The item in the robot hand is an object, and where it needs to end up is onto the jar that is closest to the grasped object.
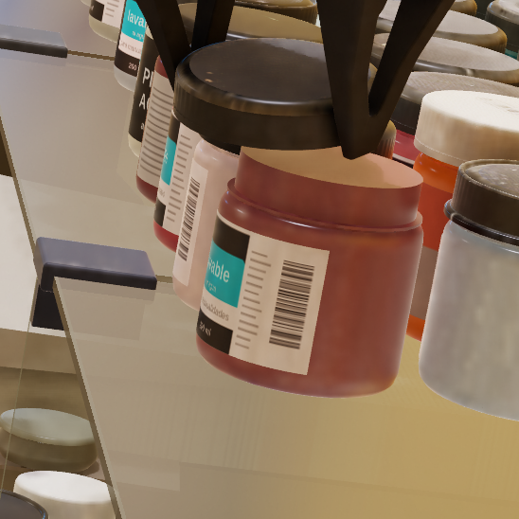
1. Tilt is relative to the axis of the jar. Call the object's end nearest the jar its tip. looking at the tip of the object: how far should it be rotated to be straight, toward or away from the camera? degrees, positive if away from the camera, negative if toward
-10°
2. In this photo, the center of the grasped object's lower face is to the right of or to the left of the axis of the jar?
Left
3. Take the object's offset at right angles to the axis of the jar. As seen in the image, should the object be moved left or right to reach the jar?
Right
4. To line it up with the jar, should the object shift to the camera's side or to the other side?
the camera's side
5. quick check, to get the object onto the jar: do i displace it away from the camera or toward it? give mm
toward the camera, 4 mm
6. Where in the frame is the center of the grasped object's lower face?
[277, 112]
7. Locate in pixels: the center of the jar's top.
[332, 163]
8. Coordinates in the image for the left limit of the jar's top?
[240, 146]
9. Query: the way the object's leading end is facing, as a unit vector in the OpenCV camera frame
[-0.07, 0.93, 0.36]
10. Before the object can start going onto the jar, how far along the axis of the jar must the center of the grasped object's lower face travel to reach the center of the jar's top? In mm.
13 mm
